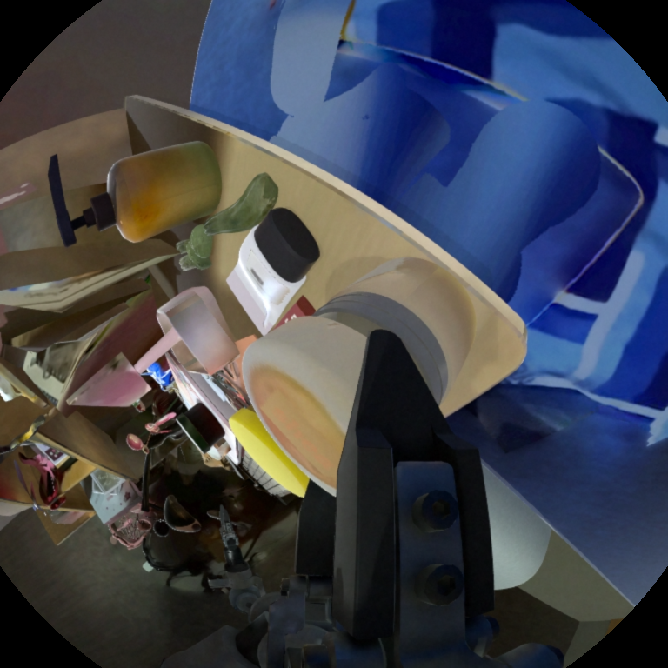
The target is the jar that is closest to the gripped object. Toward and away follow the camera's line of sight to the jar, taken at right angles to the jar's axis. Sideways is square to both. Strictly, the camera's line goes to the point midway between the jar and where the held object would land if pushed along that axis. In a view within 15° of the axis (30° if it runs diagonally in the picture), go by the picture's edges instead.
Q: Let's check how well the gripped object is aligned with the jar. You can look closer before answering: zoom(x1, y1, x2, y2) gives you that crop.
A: zoom(160, 200, 500, 540)
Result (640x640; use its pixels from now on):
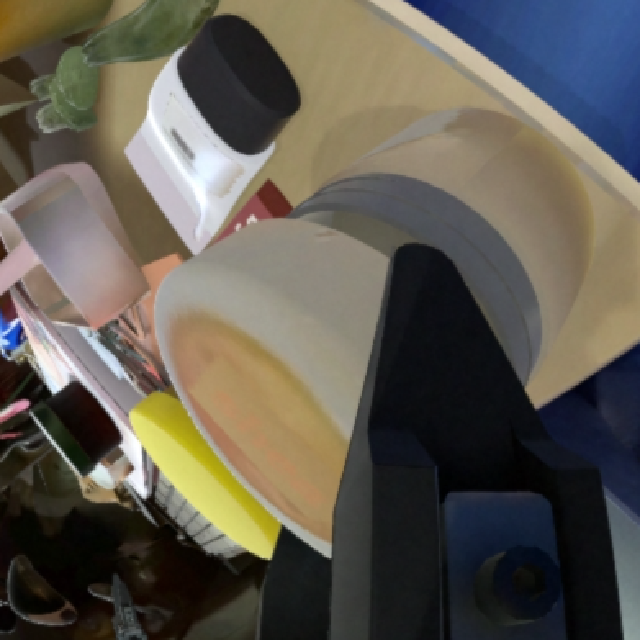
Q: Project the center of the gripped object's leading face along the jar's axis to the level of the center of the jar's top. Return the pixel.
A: (400, 337)
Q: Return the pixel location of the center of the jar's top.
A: (375, 339)
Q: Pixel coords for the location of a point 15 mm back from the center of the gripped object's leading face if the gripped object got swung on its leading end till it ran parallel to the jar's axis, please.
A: (291, 455)
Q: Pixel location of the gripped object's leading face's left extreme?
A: (217, 262)
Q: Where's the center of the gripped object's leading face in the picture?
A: (346, 397)
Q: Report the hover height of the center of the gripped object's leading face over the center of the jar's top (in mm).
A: 17.8 mm
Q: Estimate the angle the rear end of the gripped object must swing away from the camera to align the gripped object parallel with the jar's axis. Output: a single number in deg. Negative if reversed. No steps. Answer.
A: 1
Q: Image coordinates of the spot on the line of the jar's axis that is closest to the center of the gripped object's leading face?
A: (321, 395)
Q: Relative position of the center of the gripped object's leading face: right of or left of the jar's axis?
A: Right
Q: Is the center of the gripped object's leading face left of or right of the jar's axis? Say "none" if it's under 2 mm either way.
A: Right
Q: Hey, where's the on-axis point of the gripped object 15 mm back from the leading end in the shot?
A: (288, 451)
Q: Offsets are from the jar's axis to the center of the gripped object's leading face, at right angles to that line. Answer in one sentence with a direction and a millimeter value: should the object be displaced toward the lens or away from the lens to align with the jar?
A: It should be displaced 6.3 mm away from the lens.
